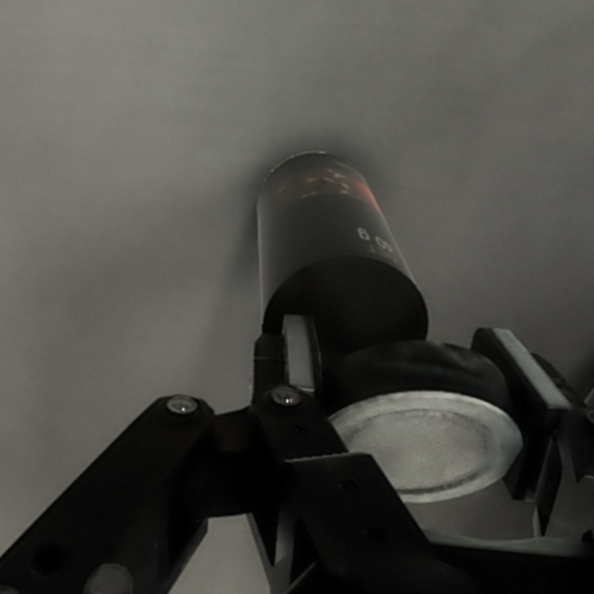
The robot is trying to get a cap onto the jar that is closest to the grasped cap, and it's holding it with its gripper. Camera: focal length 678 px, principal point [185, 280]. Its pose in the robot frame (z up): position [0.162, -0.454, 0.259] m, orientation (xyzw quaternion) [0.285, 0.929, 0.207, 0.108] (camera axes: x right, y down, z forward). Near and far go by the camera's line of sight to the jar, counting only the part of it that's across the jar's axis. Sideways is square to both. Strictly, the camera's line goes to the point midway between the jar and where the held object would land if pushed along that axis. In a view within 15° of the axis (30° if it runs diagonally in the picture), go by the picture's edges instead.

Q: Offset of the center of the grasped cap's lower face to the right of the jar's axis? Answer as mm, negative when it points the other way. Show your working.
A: Leading end at [404, 401], jar at [344, 330]
Gap along the axis ≈ 25.9 mm
Pushed straight on, it lands at [382, 337]
Its miss has a component of 34.7 px right
Scale that way ≈ 4.17 px/mm
Offset = 34.7 / 4.17 = 8.3 mm
So: 8.3

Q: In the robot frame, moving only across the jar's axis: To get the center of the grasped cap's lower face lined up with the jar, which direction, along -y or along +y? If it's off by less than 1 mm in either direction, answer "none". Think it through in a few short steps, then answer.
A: Move right ≈ -8.3 mm, along [-0.97, 0.26, 0.00]
Move to the far side ≈ -4.9 mm, along [0.26, 0.97, 0.00]
y: -8.3 × 0.26 + -4.9 × 0.97 = -6.9 mm
So: -y

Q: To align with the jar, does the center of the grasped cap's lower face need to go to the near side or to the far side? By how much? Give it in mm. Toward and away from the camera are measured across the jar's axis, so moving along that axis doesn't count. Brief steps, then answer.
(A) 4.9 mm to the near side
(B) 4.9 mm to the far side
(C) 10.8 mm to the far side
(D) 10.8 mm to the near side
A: Leading end at [404, 401], jar at [344, 330]
Gap along the axis ≈ 25.9 mm
Pushed straight on, it lands at [382, 337]
Its miss has a component of 17.1 px to the far side
Scale that way ≈ 3.47 px/mm
Offset = 17.1 / 3.47 = 4.9 mm
So: A

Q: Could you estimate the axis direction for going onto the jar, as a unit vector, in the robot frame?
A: [0.00, 0.00, -1.00]

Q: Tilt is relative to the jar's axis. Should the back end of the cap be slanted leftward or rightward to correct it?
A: It should be slanted rightward.

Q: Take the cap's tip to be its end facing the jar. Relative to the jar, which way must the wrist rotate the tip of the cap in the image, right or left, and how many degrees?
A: Left, 7 degrees

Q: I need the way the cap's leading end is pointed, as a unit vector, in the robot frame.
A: [-0.19, -0.26, -0.95]

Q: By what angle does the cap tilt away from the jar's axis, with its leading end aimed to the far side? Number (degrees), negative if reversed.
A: -18

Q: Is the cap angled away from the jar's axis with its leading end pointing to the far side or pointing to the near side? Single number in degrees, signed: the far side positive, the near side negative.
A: -18

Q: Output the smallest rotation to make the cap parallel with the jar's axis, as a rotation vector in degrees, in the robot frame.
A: [15, -11, 0]
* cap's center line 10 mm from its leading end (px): [411, 442]
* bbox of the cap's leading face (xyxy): [307, 340, 506, 451]
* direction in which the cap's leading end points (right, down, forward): [0.08, -0.71, 0.70]
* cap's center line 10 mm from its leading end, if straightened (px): [414, 431]
